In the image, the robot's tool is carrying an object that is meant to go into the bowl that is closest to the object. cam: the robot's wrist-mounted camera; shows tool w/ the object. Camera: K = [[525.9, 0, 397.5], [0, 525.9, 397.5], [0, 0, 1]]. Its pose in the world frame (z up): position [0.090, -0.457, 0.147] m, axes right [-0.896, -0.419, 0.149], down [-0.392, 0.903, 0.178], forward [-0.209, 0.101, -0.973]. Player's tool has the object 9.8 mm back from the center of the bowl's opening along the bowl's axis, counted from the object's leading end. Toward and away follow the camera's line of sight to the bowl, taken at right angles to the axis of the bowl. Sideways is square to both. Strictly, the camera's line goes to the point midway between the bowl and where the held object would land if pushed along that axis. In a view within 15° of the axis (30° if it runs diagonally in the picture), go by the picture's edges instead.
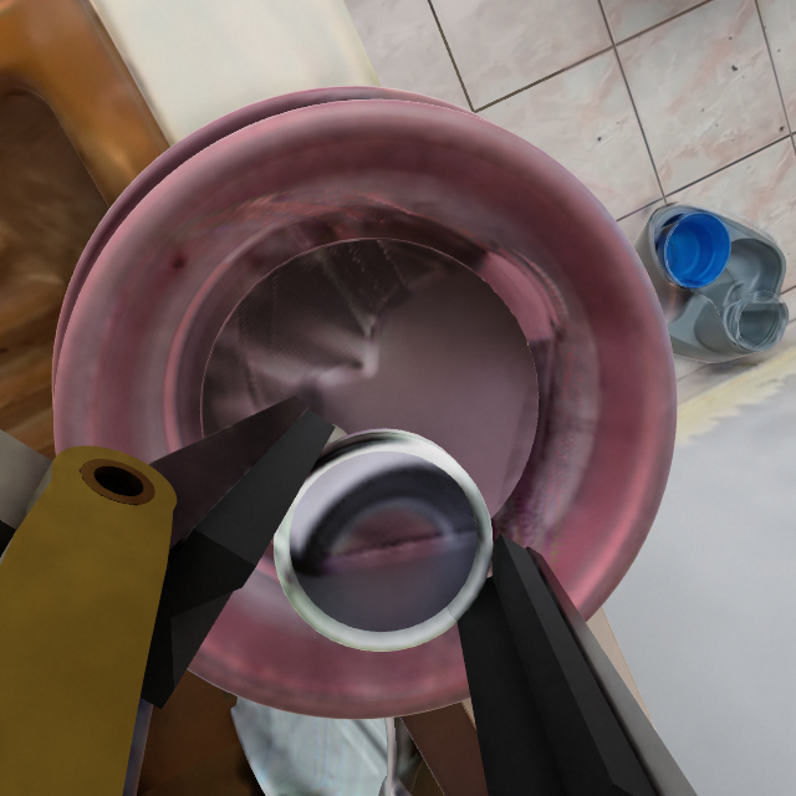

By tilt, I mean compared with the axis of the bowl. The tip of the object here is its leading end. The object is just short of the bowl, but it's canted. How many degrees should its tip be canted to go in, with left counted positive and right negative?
+2.1°

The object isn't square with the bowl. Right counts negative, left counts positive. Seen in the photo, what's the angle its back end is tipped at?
2.1°

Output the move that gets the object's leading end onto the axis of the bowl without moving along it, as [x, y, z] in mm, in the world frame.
[3.6, -20.0, 0.0]

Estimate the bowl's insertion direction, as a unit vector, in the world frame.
[0.00, 0.00, -1.00]

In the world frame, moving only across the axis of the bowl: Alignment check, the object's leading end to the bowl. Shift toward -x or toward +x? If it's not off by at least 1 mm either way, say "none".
+x

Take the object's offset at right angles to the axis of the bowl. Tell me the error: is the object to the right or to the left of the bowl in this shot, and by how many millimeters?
To the left, 11.9 millimeters

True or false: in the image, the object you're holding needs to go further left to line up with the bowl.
False

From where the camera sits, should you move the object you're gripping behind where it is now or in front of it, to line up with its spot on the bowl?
In front

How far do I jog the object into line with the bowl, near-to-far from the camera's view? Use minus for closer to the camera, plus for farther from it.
-16.5 mm

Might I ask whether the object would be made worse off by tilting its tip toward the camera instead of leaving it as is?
No

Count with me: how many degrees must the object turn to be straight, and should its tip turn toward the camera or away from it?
7.8 degrees, toward the camera.

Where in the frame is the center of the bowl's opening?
x=397, y=436

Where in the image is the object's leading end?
x=382, y=524

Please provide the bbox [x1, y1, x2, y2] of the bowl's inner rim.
[94, 131, 656, 689]

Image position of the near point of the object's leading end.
x=345, y=435

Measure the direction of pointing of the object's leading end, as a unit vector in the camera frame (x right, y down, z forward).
[-0.07, -0.07, 1.00]

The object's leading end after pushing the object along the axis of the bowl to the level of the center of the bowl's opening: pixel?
x=377, y=509
